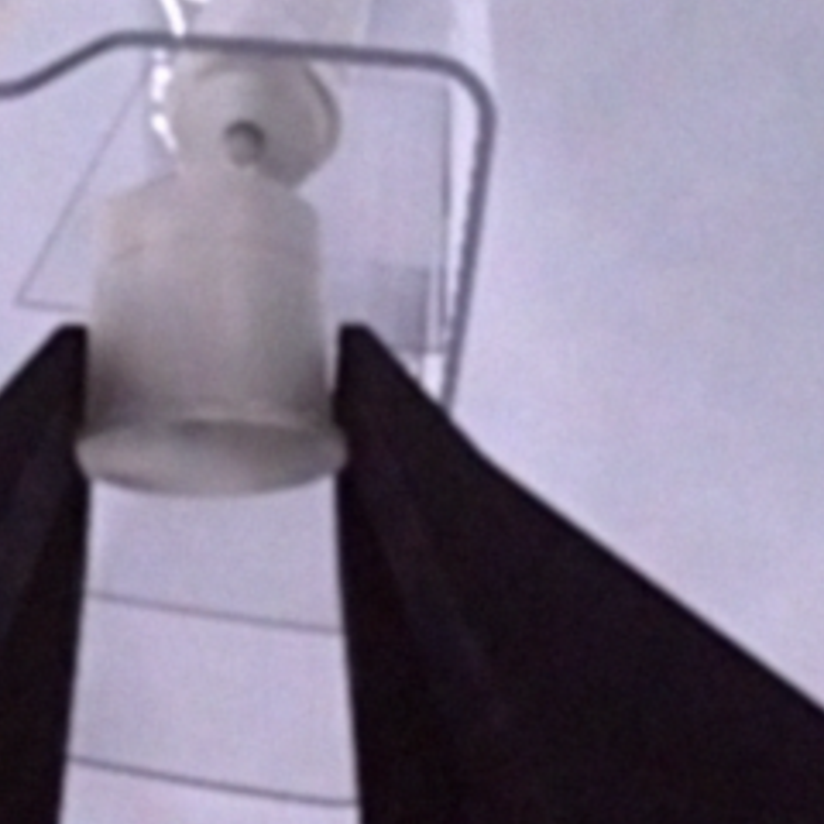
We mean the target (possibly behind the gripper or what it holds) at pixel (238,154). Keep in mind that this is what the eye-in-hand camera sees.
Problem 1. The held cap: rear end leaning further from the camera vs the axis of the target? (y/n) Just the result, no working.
yes

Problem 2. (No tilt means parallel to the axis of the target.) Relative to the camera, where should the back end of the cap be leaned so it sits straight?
Toward the camera

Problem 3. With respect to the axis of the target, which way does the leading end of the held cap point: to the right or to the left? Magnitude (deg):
left, 18°

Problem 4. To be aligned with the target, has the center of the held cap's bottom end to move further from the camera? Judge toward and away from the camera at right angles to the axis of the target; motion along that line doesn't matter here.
yes

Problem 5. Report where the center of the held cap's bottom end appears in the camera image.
(208, 225)

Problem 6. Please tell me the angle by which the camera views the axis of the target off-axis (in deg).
31°

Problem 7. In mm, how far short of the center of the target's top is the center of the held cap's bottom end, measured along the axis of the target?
21 mm

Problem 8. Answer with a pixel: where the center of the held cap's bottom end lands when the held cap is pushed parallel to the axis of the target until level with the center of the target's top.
(242, 131)

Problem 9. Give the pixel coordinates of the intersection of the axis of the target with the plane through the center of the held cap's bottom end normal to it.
(204, 250)

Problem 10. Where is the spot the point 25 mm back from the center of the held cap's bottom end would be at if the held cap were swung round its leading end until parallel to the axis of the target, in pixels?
(153, 376)
